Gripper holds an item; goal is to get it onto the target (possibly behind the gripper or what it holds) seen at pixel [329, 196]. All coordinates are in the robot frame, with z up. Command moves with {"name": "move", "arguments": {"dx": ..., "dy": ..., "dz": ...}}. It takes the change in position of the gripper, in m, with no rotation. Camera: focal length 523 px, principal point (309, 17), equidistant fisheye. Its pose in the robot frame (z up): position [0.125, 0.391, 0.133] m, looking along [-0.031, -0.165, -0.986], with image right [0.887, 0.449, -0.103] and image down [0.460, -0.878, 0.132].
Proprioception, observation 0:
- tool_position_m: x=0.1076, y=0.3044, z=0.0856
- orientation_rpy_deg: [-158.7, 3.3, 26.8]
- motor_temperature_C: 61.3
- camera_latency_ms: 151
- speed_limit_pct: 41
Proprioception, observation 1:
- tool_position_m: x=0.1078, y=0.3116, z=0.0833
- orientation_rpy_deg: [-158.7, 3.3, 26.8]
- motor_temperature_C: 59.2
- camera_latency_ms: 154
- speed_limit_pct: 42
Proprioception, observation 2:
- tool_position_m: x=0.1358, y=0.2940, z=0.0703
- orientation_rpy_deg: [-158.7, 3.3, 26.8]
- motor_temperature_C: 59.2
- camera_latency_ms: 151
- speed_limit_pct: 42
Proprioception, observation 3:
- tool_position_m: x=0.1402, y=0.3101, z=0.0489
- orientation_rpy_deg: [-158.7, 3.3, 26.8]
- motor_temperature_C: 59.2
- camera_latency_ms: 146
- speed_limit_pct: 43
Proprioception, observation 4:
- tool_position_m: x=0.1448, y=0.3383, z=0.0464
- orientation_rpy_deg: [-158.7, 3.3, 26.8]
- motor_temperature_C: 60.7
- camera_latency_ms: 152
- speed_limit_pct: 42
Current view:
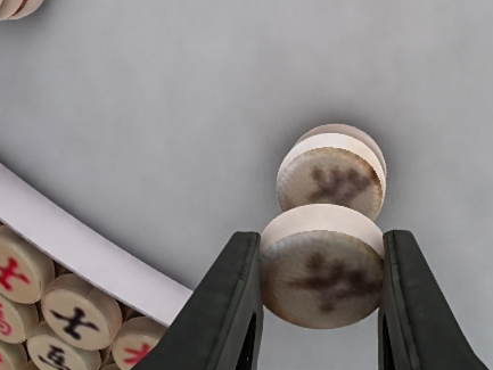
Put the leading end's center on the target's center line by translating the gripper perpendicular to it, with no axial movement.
{"name": "move", "arguments": {"dx": -0.0010, "dy": 0.0014, "dz": 0.0000}}
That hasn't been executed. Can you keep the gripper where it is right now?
{"name": "move", "arguments": {"dx": 0.0000, "dy": 0.0000, "dz": 0.0000}}
